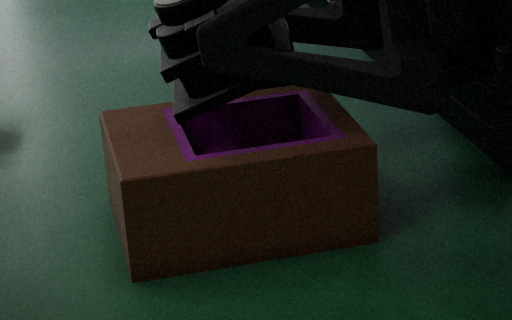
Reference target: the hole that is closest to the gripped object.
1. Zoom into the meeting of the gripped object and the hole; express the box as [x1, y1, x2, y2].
[50, 0, 360, 310]
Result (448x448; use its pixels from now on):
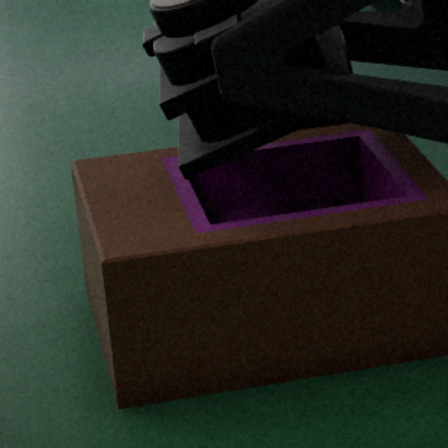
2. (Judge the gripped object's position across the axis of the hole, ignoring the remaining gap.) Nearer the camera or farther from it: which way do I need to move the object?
Nearer the camera.
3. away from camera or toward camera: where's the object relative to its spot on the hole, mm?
away from camera, 2 mm
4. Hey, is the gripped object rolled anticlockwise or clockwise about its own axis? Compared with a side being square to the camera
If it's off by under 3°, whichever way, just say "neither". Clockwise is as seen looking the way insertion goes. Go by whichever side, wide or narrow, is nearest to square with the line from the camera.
Clockwise
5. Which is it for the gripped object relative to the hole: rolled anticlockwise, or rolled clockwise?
Clockwise
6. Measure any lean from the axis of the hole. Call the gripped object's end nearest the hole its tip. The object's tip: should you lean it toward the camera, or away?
toward
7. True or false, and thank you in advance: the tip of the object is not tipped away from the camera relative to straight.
False
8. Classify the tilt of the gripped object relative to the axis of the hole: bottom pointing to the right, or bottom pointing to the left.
Right
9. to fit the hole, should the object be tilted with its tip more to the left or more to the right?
left
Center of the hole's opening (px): (289, 177)
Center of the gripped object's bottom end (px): (268, 106)
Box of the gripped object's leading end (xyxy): [184, 37, 361, 181]
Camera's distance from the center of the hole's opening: 39.2 cm
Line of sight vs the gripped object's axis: 68°
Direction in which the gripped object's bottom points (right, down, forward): [0.41, 0.79, 0.45]
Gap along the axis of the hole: 18 mm
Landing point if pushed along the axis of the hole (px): (272, 175)
